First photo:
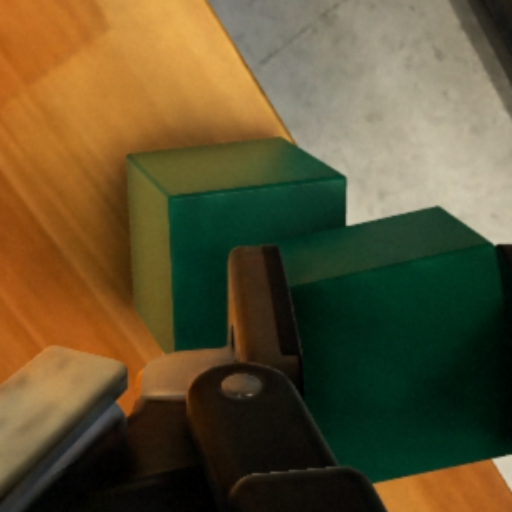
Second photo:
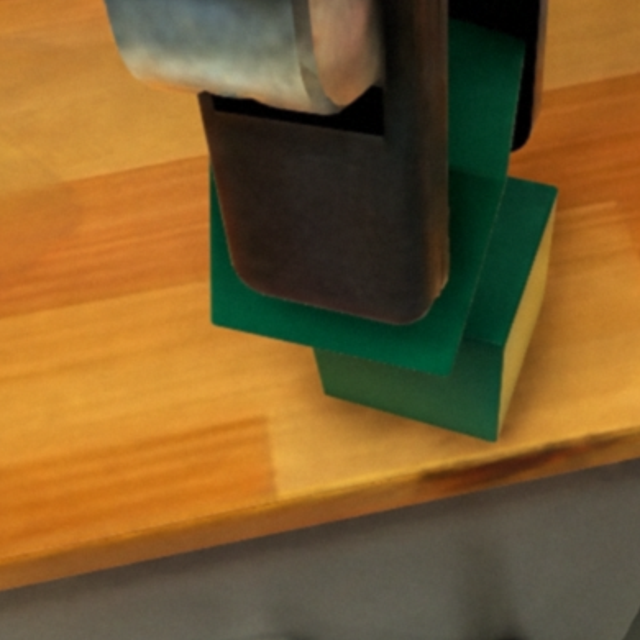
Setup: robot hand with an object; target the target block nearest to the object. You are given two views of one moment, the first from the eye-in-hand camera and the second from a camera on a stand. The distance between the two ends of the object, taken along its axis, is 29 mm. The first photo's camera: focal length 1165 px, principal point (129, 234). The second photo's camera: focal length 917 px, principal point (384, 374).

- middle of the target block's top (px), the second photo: (431, 237)

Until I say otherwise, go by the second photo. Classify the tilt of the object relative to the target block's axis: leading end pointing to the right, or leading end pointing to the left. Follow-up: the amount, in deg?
left, 12 deg

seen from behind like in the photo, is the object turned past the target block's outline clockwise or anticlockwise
anticlockwise

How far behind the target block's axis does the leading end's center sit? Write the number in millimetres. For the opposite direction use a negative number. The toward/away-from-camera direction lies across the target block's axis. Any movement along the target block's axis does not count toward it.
-11

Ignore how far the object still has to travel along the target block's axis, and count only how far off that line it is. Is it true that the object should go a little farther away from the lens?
Yes
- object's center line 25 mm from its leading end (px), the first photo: (398, 363)
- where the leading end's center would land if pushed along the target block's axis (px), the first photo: (345, 298)
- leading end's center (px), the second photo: (352, 273)
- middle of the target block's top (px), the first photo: (261, 276)
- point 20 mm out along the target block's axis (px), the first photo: (309, 322)
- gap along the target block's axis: 8 mm
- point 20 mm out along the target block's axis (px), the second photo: (426, 134)

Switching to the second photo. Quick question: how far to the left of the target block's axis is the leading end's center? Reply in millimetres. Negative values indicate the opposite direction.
11
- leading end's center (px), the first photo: (364, 314)
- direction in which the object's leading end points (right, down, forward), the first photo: [0.02, -0.19, 0.98]
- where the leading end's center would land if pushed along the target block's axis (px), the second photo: (358, 307)

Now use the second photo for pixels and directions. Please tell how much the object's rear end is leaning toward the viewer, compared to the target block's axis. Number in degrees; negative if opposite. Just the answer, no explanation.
-10

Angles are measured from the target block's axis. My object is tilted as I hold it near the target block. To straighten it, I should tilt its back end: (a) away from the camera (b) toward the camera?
b
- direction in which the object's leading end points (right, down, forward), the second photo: [-0.13, 0.66, 0.74]

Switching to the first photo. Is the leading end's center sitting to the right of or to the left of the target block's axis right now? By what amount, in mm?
right, 14 mm

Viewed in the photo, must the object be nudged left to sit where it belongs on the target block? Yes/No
Yes
